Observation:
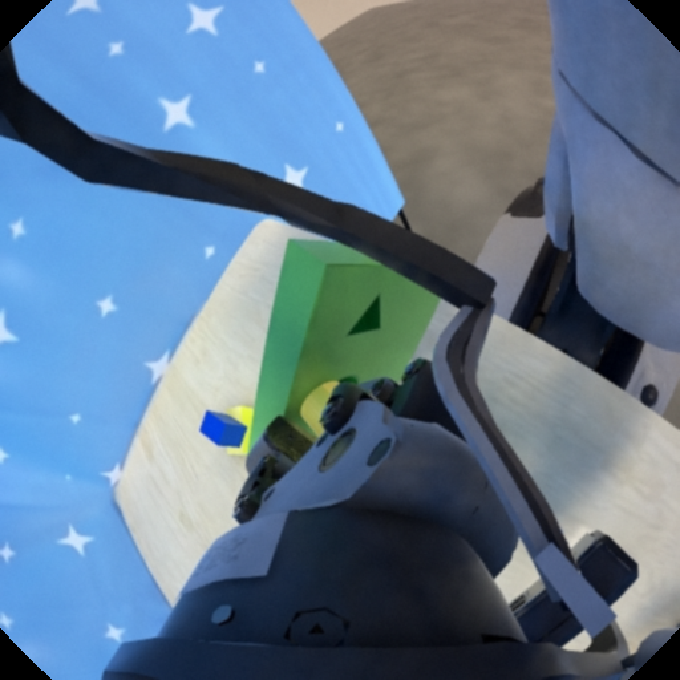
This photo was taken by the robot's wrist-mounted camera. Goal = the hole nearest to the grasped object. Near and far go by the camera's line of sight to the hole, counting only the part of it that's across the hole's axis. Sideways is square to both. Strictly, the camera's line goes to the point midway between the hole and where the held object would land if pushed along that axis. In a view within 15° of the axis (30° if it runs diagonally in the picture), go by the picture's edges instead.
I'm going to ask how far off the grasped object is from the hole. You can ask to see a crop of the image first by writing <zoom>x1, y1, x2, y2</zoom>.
<zoom>250, 320, 390, 460</zoom>
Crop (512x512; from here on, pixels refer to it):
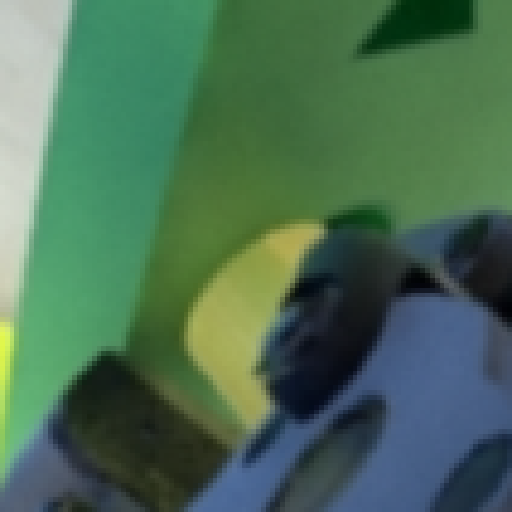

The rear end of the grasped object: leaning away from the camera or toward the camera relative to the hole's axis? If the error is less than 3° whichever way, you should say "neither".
neither

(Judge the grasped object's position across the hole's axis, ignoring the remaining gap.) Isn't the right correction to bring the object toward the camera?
No

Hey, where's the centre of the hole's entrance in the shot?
(323, 279)

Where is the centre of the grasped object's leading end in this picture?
(262, 296)

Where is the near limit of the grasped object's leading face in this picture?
(228, 262)

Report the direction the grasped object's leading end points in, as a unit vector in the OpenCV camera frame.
[-0.62, -0.55, 0.56]

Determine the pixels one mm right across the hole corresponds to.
6.1

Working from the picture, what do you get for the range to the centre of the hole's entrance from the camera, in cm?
18.3 cm

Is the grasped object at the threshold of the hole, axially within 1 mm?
Yes

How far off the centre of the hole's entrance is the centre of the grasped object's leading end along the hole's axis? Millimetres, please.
0.7 mm

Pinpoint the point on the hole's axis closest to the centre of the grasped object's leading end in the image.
(325, 282)

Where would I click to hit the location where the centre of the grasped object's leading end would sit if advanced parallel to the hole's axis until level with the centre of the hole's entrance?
(259, 293)

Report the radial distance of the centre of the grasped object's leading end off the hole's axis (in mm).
14.7
